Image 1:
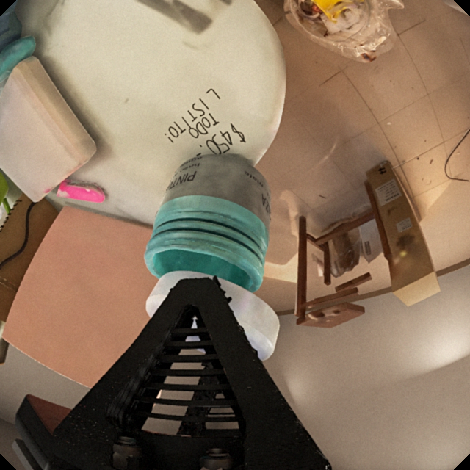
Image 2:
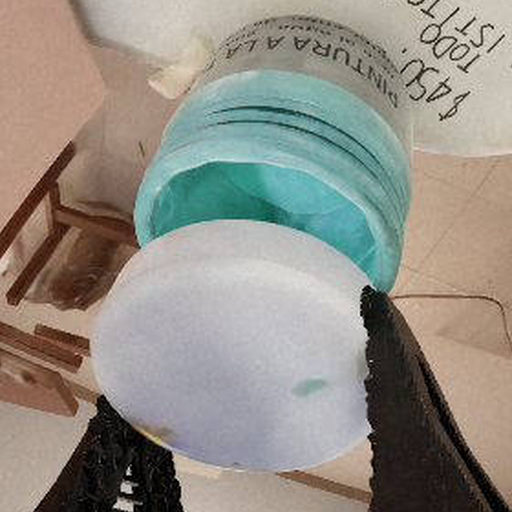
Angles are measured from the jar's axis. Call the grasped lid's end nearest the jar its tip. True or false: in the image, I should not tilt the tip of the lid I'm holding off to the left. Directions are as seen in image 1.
False
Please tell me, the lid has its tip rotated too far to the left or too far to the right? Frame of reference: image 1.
Too far to the right.
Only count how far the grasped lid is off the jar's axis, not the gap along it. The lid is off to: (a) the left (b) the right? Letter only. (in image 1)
b
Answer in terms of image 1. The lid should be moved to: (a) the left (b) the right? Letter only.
a
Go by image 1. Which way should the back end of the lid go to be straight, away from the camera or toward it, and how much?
Away from the camera, 10 degrees.
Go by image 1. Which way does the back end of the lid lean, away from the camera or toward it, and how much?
Toward the camera, 10 degrees.
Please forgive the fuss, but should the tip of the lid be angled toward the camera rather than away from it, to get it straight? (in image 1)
Yes
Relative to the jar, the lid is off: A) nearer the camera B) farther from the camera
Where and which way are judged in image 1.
B
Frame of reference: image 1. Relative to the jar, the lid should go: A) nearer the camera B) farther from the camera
A
